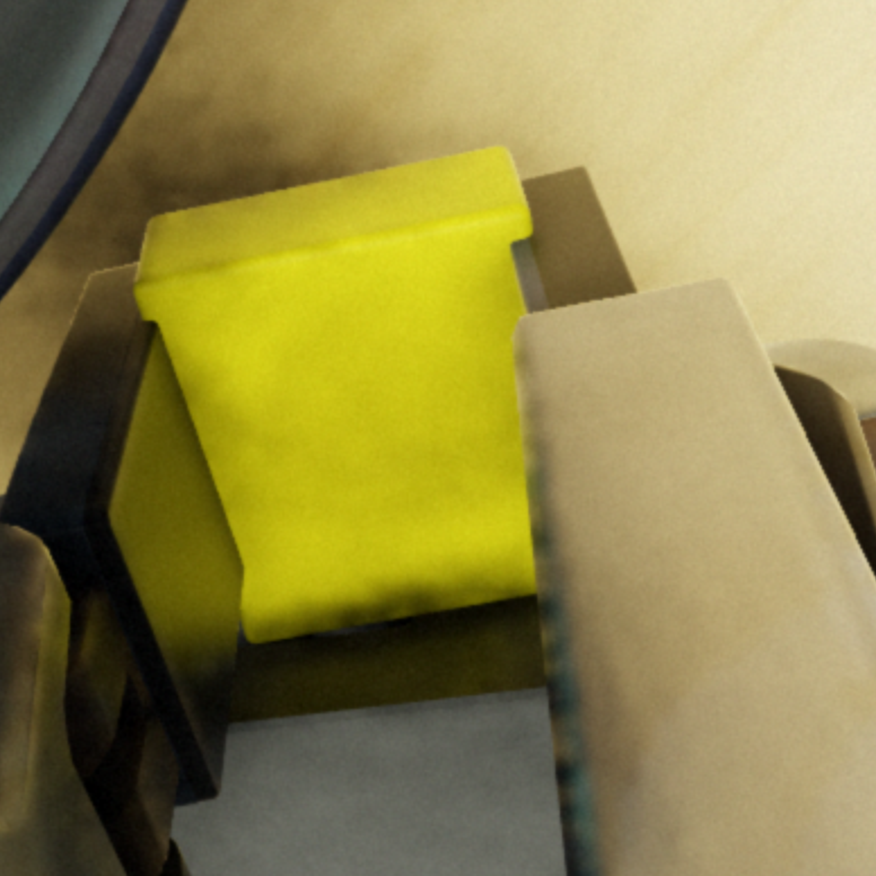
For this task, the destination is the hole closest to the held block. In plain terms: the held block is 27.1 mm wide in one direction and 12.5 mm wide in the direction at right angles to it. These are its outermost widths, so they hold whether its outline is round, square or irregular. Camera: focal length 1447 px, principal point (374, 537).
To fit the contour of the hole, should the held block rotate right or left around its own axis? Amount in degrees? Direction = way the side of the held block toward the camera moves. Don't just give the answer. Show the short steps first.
Across its leading end, its midline runs from (249, 602) to (574, 543)
Matched to the hole, that would run from (251, 589) to (576, 556)
So it's rolled about 7° right
Final answer: 7 deg left
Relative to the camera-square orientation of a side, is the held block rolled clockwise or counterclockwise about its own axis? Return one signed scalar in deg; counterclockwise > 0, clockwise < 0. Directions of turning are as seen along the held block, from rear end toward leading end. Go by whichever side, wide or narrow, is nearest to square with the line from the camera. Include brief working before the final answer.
Across its leading end, its midline runs from (249, 602) to (574, 543)
Square to the camera, that would run from (249, 610) to (572, 536)
So it's rolled about 4° clockwise
Final answer: -4
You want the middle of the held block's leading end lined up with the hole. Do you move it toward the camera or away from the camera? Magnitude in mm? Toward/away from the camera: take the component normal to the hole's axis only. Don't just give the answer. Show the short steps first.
Leading end at (410, 573), hole at (250, 603)
Gap along the axis ≈ 2.0 mm
Pushed straight in, it lands at (415, 595)
Its miss has a component of 32.8 px toward the camera
Scale that way ≈ 5.13 px/mm
Offset = 32.8 / 5.13 = 6.4 mm
Final answer: 6.4 mm away
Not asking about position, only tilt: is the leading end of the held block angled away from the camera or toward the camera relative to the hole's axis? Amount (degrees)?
11 deg away
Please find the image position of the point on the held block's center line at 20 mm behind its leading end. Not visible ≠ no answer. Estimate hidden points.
(361, 359)
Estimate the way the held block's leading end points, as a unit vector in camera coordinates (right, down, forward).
[0.19, 0.80, 0.56]
